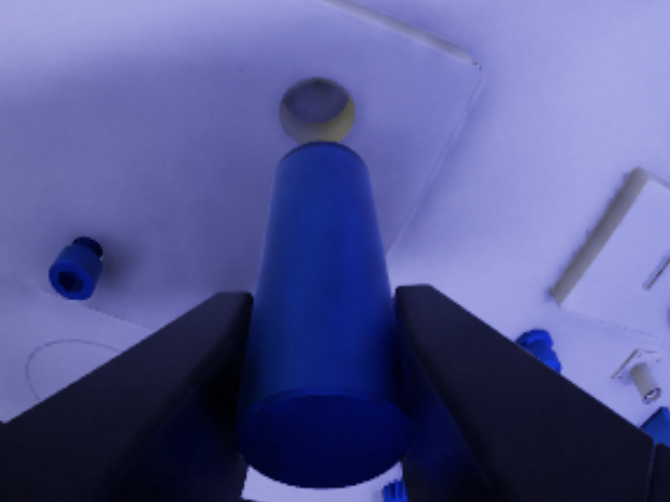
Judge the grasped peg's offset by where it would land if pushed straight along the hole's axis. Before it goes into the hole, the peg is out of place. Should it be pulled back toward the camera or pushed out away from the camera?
Pushed out
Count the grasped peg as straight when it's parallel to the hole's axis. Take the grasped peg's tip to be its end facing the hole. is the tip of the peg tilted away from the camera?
yes
